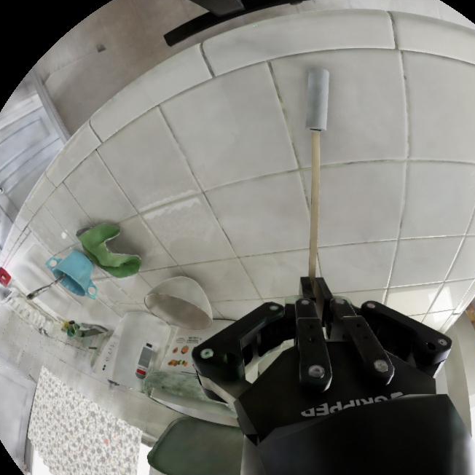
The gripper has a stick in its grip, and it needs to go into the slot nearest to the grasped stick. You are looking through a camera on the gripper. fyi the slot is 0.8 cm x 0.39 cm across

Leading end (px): (315, 132)
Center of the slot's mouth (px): (315, 129)
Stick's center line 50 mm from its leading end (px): (315, 200)
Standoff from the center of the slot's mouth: 3.1 mm
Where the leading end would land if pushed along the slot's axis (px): (315, 128)
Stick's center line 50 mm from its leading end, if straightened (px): (309, 200)
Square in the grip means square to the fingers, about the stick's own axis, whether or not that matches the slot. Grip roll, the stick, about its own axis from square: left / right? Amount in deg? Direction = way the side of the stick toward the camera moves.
Hard to tell from this view: probably between 43° left and 16° right. A closer look or another angle would help.
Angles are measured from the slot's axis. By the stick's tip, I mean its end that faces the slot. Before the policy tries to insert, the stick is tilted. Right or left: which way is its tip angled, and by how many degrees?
Left, 4 degrees
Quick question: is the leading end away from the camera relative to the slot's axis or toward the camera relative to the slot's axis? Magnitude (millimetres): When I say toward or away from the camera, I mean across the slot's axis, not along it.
Hard to tell from this view: probably between 5.0 mm toward and 7.0 mm away. I'd look again from closer, or from another side.
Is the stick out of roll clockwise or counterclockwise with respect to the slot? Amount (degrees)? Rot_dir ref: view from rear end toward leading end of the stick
Can't tell exactly from this view: probably between 41° clockwise and 18° counterclockwise. I'd look again from closer, or from another side.
